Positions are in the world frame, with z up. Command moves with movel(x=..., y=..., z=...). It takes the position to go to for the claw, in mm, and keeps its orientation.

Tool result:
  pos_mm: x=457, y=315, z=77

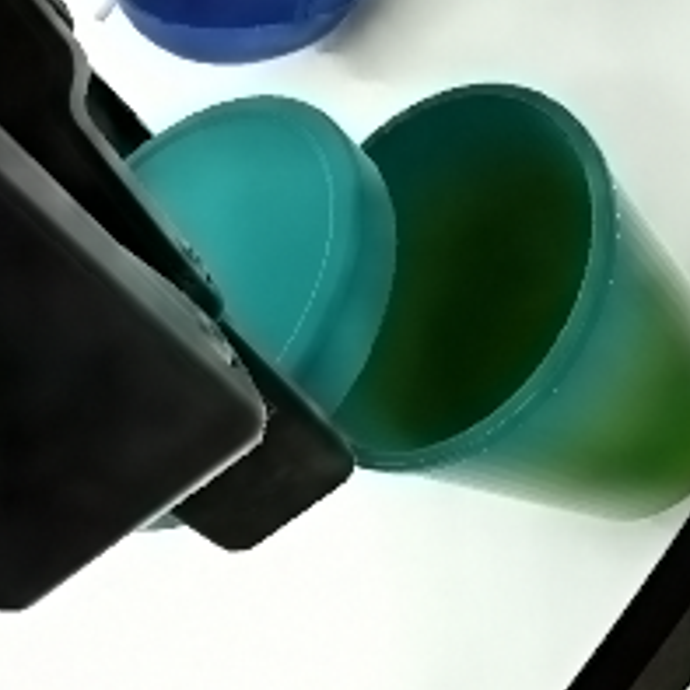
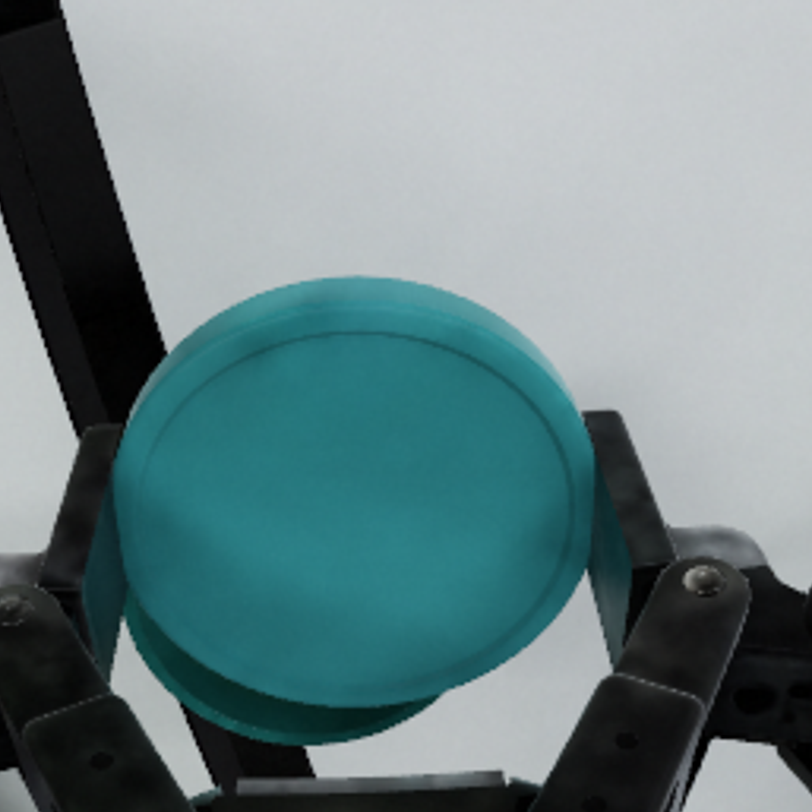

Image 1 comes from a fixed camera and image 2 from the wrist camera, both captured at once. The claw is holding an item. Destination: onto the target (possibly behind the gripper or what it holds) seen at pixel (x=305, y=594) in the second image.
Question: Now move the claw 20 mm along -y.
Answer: movel(x=457, y=295, z=77)
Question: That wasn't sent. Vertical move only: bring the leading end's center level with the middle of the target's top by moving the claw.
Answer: movel(x=457, y=315, z=57)
